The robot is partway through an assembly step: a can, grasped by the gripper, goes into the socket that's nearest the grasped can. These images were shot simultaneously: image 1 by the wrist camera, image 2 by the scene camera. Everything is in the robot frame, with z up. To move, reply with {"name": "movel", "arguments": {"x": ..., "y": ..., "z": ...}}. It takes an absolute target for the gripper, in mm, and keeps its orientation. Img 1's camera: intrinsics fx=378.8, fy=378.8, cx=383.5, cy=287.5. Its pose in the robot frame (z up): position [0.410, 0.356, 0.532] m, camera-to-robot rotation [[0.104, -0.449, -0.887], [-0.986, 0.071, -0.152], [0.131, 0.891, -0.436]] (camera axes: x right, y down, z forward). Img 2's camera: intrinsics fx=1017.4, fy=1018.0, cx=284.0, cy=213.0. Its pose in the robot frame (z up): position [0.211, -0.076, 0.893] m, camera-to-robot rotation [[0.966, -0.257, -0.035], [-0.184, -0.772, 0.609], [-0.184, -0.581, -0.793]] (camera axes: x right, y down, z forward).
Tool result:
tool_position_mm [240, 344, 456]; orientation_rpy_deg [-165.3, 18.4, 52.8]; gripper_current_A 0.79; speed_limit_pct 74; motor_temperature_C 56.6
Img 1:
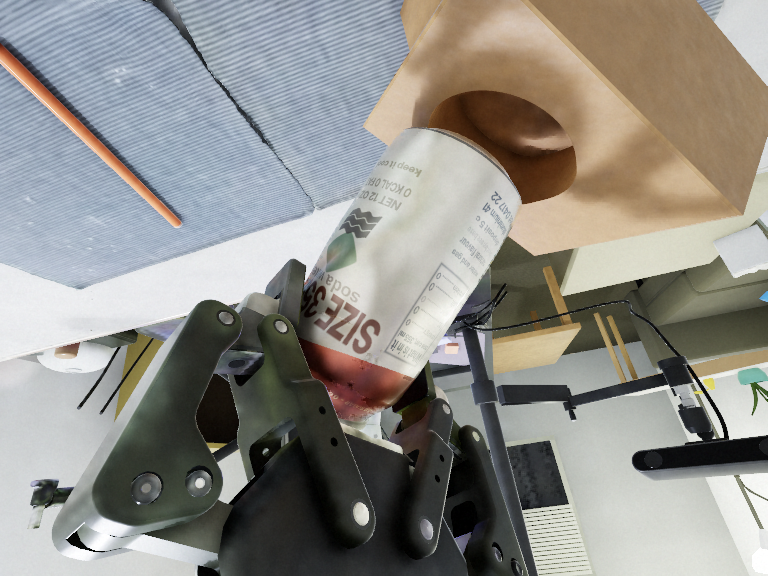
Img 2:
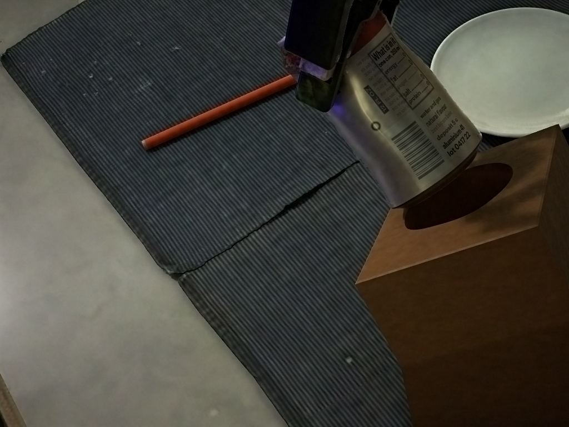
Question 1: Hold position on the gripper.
{"name": "movel", "arguments": {"x": 240, "y": 344, "z": 456}}
